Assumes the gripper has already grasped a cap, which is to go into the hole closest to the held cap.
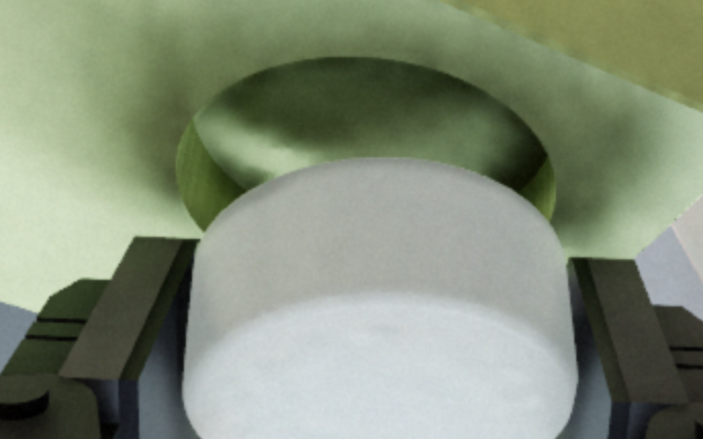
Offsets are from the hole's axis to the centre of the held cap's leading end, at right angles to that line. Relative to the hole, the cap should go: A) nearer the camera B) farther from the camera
A
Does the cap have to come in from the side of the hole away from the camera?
Yes
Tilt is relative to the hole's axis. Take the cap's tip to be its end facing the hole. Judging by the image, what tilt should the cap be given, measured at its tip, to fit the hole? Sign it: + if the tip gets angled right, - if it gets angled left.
5°
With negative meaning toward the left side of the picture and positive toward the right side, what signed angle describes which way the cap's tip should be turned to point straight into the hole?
+5°
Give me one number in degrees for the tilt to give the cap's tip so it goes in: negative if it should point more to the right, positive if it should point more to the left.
-5°
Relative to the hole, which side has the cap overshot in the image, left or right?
Right
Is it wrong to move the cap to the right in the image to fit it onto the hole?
Yes
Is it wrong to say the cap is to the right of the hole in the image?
No
